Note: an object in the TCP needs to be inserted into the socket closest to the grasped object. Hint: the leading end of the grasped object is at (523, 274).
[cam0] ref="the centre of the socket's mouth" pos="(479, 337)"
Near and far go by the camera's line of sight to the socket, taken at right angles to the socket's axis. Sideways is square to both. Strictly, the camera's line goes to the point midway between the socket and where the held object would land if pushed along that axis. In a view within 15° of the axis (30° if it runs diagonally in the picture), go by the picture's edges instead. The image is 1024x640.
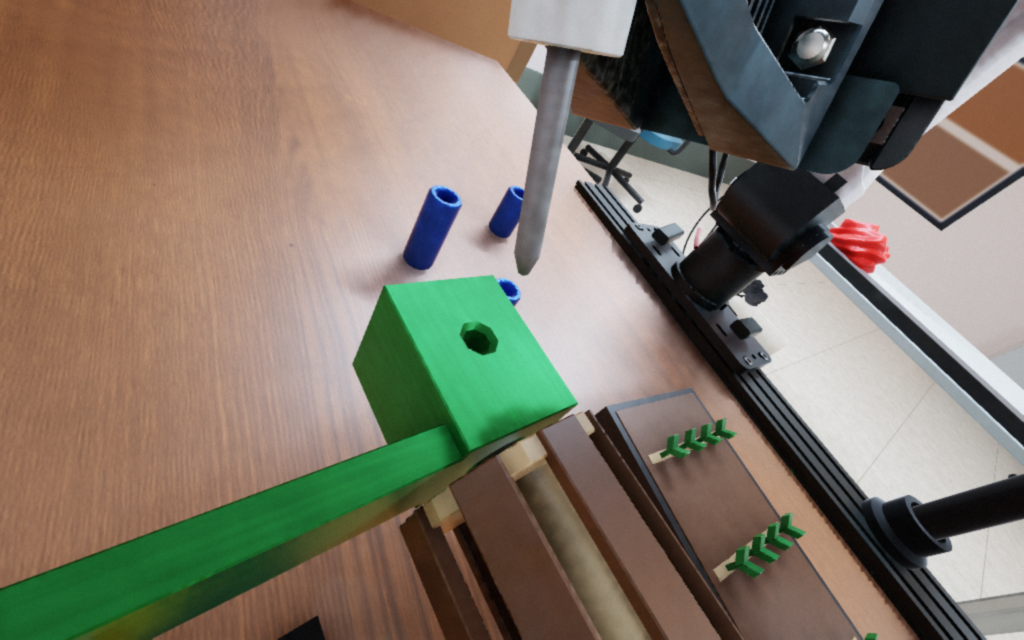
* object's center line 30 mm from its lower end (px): (560, 66)
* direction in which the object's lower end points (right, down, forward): [-0.15, 0.83, 0.54]
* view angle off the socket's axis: 46°
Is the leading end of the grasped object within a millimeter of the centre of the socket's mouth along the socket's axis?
no
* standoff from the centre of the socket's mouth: 19.5 mm
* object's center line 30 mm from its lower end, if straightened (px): (642, 104)
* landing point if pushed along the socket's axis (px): (475, 341)
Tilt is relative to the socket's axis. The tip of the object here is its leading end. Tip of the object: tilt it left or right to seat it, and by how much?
Left by 22°
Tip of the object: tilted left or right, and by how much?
Right by 22°
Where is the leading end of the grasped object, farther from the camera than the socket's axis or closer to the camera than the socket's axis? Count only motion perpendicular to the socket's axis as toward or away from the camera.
closer
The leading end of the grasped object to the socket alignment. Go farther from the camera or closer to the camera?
farther
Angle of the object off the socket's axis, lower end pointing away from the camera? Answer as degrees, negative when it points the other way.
-5
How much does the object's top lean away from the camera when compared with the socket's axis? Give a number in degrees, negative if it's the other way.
5
